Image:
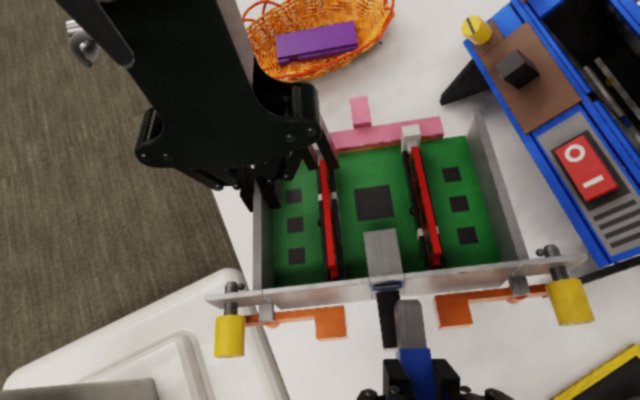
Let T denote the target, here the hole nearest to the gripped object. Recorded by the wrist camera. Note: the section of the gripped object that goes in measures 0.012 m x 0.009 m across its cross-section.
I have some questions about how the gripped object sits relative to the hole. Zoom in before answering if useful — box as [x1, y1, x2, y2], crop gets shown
[340, 260, 480, 400]
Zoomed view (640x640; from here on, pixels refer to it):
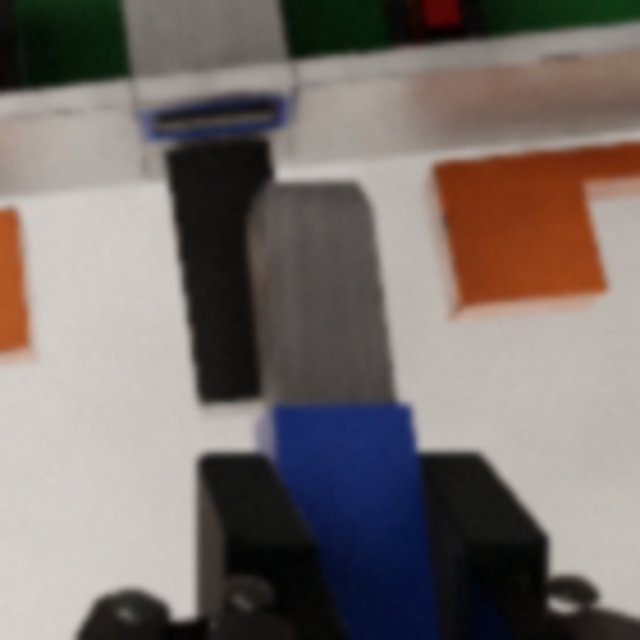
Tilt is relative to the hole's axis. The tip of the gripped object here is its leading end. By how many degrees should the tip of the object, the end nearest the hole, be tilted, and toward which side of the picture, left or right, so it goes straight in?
3.0° to the left
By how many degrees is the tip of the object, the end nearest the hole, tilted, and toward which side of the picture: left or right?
3.0° to the right
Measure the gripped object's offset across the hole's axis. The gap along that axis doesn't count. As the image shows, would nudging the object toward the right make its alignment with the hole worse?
Yes
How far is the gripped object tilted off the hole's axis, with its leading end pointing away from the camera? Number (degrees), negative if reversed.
2.3
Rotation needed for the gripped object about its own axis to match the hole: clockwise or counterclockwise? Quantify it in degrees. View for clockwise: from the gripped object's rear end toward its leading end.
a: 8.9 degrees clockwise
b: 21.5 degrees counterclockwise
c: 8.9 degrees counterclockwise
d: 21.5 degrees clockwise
c
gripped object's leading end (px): [305, 188]
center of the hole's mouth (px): [216, 119]
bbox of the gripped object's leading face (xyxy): [248, 178, 363, 198]
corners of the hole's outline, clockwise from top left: [155, 114], [277, 101], [275, 124], [158, 137]
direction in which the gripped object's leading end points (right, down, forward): [-0.01, -0.88, 0.48]
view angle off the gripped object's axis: 75.8 degrees
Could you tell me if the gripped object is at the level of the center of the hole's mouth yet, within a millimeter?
no
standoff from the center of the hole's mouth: 8.1 mm
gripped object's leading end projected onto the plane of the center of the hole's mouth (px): [293, 115]
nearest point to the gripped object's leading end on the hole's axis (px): [227, 193]
